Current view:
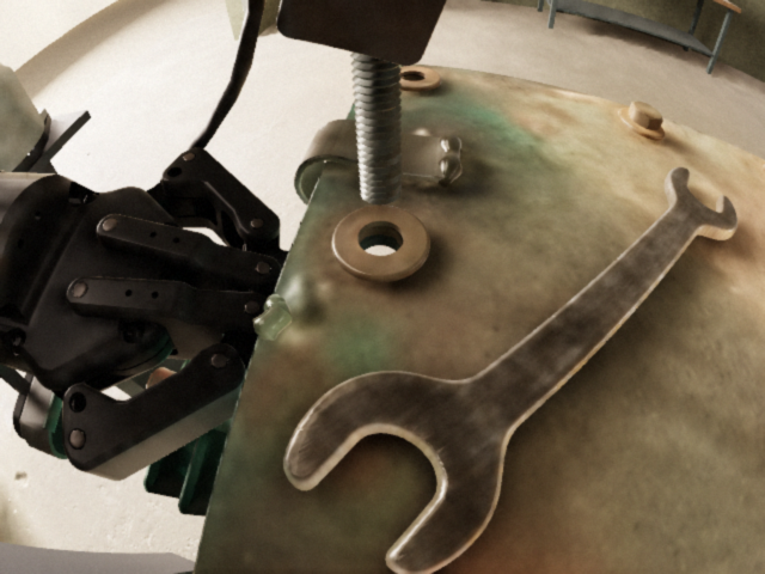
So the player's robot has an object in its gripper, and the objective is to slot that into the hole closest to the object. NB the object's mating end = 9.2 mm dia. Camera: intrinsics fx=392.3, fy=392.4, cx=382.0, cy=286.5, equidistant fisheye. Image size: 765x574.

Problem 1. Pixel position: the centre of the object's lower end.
x=381, y=195
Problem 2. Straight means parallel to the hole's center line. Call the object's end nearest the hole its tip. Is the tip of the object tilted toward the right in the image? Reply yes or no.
yes
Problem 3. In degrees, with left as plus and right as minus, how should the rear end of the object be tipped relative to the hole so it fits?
-2°
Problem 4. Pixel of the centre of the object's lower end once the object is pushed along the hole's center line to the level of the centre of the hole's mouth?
x=381, y=229
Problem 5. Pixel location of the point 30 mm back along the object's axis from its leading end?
x=376, y=65
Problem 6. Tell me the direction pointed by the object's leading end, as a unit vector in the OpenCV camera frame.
[0.03, 0.64, 0.77]
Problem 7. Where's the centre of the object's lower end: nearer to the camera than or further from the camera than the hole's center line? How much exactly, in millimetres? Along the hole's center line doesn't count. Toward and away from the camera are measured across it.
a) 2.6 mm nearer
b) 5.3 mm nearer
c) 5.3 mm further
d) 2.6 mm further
d
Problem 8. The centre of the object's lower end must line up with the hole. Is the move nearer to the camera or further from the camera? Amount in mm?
Nearer, 2.6 mm
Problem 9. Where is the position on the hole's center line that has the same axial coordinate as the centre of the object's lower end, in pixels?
x=380, y=203
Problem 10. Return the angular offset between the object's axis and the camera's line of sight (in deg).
53°
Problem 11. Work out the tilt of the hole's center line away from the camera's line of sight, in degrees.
42°
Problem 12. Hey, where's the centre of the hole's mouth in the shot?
x=380, y=237
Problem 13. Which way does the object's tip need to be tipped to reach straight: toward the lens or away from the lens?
Away from the lens, by 5°.
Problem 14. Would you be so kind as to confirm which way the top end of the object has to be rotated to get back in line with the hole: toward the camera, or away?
Toward
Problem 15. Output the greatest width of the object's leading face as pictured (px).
40 px
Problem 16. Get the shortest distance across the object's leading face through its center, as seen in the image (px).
24 px
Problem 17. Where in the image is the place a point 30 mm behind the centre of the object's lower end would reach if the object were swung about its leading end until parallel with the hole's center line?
x=381, y=71
